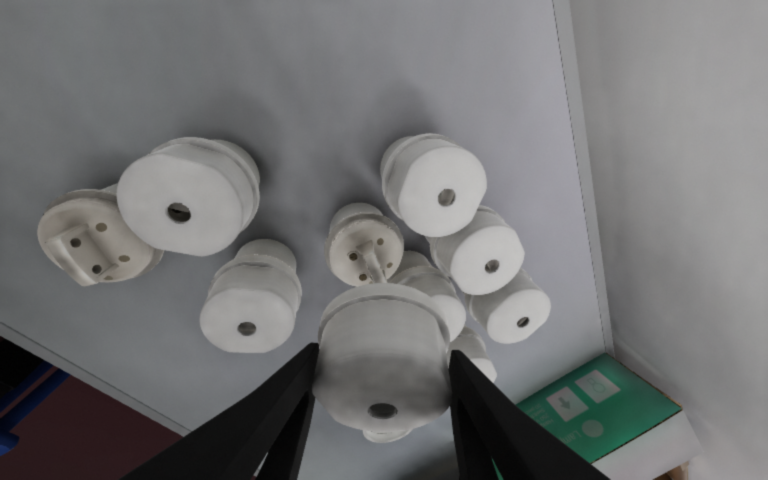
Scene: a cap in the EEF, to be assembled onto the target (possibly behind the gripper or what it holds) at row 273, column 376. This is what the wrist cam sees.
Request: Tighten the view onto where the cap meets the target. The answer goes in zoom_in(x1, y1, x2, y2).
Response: zoom_in(260, 210, 510, 460)
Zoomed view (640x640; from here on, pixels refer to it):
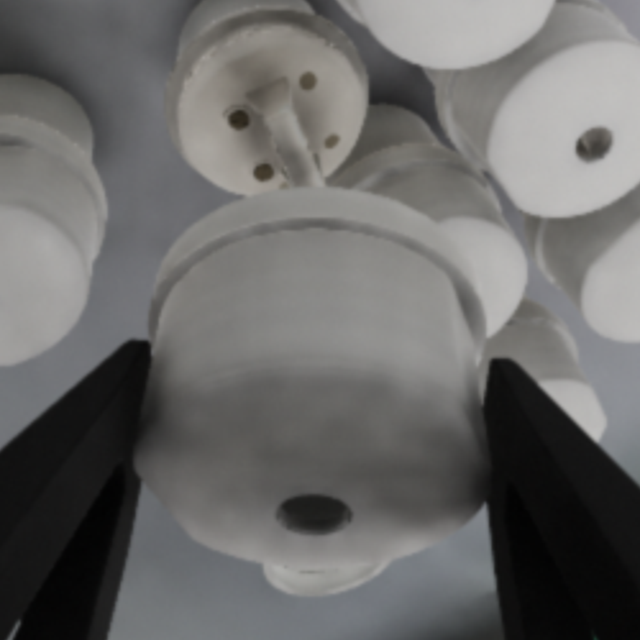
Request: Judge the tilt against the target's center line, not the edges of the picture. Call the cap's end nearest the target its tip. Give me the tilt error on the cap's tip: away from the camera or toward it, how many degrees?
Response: Toward the camera, 3.1°
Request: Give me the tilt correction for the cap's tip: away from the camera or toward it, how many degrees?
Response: Away from the camera, 3.1°
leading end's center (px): [317, 309]
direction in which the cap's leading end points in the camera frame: [0.01, -0.54, 0.84]
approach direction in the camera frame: [-0.20, -0.44, 0.88]
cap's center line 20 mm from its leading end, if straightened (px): [347, 416]
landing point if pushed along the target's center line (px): [277, 166]
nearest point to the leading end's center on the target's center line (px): [344, 305]
